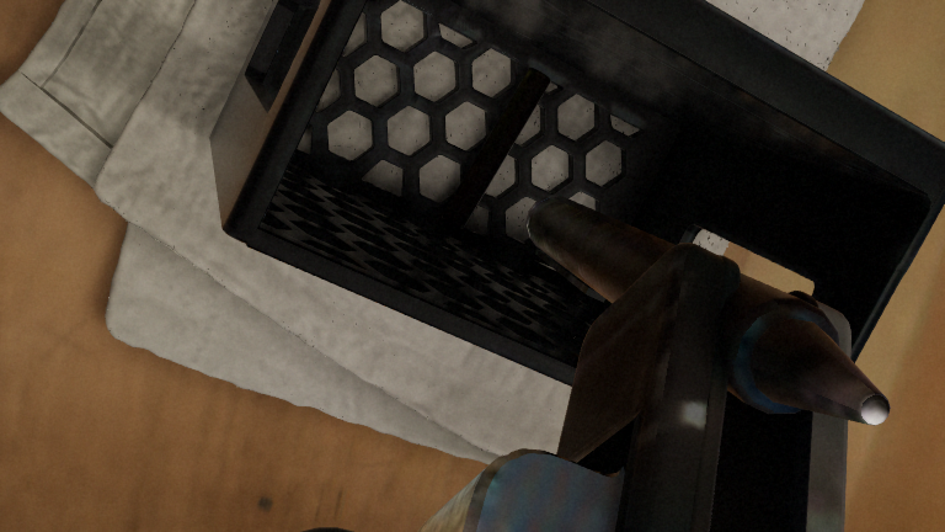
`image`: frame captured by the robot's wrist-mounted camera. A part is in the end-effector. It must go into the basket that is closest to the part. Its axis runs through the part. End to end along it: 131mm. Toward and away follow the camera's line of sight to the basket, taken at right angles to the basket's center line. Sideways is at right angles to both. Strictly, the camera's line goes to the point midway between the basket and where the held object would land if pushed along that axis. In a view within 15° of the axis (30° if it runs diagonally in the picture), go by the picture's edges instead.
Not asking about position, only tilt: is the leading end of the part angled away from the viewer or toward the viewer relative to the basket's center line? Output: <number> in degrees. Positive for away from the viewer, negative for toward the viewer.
10

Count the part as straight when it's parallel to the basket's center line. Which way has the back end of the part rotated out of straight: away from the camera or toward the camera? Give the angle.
Toward the camera, 10°

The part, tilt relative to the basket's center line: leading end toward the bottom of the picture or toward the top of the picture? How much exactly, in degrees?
Down, 1 degree

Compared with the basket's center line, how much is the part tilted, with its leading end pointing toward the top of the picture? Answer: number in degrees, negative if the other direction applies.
-1

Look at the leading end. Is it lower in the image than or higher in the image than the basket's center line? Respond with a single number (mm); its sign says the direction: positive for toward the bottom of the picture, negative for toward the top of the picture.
8.5

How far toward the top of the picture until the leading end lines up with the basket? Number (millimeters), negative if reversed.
8.5

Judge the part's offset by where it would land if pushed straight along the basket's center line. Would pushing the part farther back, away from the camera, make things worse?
No

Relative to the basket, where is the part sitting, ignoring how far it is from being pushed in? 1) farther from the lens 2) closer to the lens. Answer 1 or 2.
2

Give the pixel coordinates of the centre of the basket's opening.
(621, 212)

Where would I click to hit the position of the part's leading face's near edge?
(528, 208)

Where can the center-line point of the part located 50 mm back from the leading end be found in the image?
(614, 258)

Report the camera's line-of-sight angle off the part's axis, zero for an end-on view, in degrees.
12 degrees

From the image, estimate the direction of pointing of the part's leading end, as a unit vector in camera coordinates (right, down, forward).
[-0.11, -0.14, 0.98]

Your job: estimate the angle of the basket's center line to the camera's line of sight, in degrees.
24 degrees

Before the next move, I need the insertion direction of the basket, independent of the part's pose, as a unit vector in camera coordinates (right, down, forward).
[-0.24, -0.24, 0.94]

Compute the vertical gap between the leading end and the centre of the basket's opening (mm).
2.8 mm

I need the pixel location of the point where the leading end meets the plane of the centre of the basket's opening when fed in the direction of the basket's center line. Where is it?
(547, 219)
